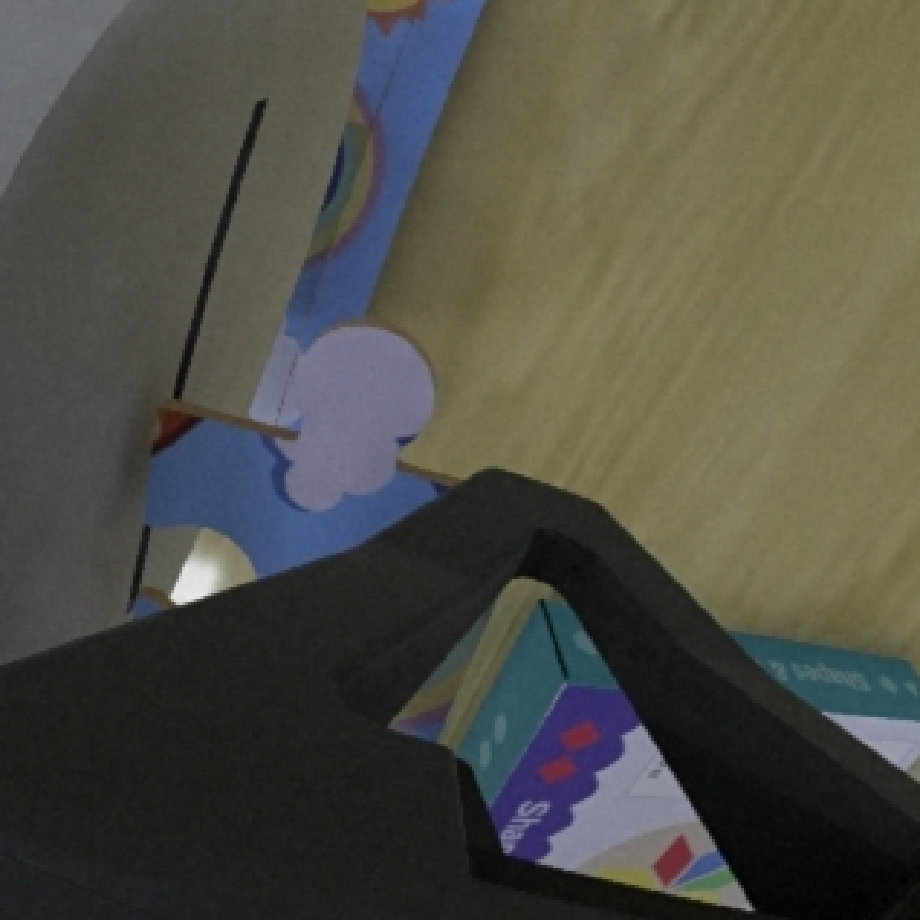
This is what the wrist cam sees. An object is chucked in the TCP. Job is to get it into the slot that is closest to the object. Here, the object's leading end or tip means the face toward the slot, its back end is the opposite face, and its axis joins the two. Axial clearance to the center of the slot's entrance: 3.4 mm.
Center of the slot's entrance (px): (178, 392)
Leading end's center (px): (141, 555)
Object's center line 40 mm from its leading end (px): (457, 643)
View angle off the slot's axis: 77°
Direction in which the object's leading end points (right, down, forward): [-0.95, -0.27, -0.13]
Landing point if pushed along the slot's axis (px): (116, 545)
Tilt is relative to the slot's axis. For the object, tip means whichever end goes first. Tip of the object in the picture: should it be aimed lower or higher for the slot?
higher
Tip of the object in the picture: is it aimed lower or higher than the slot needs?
lower
